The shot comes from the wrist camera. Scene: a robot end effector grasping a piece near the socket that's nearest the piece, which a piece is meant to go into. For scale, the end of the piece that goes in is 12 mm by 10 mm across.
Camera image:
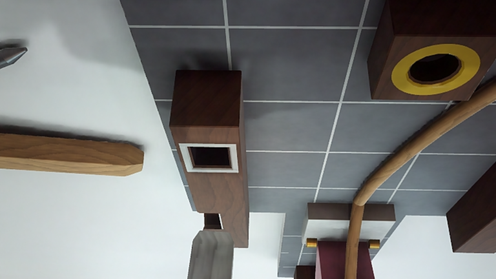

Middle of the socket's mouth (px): (210, 158)
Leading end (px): (215, 240)
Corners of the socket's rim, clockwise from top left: (187, 147), (228, 148), (231, 169), (193, 168)
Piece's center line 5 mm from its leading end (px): (213, 258)
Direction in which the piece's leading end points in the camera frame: [0.05, -0.76, 0.64]
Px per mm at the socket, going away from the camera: 1.6
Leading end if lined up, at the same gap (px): (203, 245)
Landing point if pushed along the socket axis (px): (220, 151)
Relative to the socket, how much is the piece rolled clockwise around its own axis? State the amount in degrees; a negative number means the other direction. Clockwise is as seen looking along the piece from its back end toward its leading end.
3
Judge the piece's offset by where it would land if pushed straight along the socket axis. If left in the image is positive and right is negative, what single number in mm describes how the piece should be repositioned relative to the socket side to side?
+2.8 mm
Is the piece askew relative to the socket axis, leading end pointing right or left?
Right
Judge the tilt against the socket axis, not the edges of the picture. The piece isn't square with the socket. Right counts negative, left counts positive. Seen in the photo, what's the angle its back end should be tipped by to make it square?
-2°
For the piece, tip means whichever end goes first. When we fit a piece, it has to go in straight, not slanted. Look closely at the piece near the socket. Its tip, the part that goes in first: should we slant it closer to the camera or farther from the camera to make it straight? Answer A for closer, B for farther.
A
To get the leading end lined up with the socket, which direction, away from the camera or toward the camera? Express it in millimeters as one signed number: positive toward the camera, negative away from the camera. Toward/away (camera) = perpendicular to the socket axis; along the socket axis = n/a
-4.7
